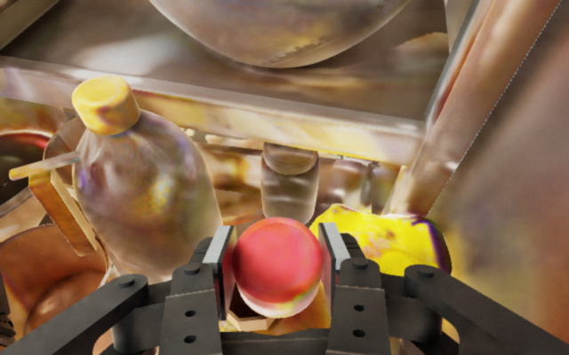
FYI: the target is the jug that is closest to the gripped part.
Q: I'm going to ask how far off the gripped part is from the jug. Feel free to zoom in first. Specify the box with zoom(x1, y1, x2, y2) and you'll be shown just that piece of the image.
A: zoom(180, 175, 360, 355)
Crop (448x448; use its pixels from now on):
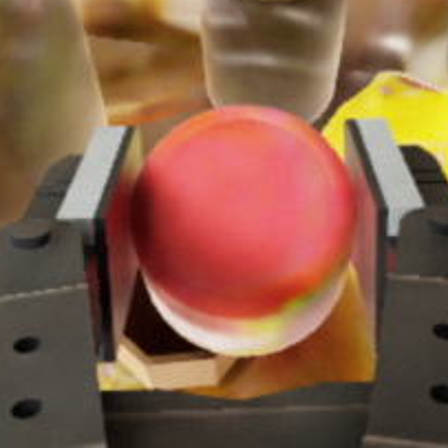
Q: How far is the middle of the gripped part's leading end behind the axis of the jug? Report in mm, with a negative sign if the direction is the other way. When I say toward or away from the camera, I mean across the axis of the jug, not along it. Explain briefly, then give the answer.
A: Lower end at (245, 251), jug at (176, 280)
Gap along the axis ≈ 6.2 mm
Pushed straight on, it lands at (245, 265)
Its miss has a component of 7.0 px away from the viewer
Scale that way ≈ 5.44 px/mm
Offset = 7.0 / 5.44 = 1.3 mm
So: +1.3
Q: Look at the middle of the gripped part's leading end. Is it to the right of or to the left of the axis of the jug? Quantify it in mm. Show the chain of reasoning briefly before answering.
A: Lower end at (245, 251), jug at (176, 280)
Gap along the axis ≈ 6.2 mm
Pushed straight on, it lands at (245, 265)
Its miss has a component of 70.6 px to the right
Scale that way ≈ 5.61 px/mm
Offset = 70.6 / 5.61 = 12.6 mm
So: 12.6 mm right
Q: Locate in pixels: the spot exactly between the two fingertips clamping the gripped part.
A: (243, 188)
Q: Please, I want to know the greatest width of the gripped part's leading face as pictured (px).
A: 205
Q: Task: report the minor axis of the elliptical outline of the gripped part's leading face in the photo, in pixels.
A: 197
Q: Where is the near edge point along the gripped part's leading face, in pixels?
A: (258, 357)
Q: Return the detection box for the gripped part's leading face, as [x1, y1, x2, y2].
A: [143, 159, 347, 357]
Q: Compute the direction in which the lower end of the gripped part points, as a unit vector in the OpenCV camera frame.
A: [0.00, 0.59, 0.80]
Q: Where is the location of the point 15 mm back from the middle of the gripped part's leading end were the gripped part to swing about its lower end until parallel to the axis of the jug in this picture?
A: (245, 215)
